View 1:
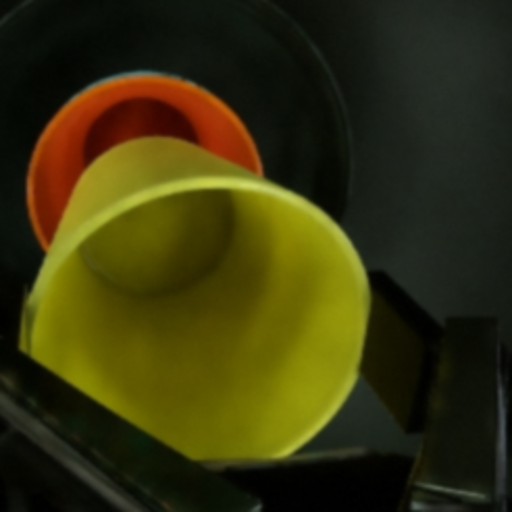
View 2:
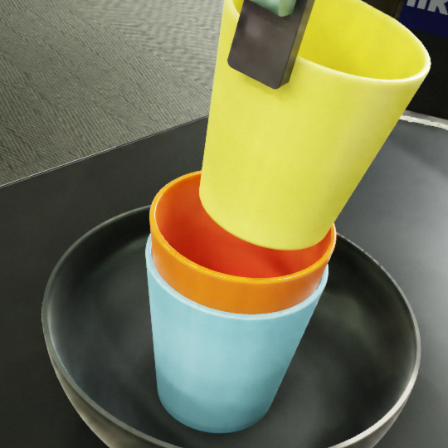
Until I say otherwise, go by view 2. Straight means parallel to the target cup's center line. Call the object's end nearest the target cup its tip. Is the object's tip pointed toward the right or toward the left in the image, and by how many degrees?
Toward the left, 7.8°
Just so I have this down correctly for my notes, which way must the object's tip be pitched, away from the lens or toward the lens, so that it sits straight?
Away
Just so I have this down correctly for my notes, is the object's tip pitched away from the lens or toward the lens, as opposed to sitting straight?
Toward
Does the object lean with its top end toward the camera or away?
away
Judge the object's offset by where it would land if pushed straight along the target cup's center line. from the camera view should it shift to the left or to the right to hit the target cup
to the left
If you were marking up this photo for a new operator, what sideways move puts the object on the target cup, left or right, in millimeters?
Left, 7 mm
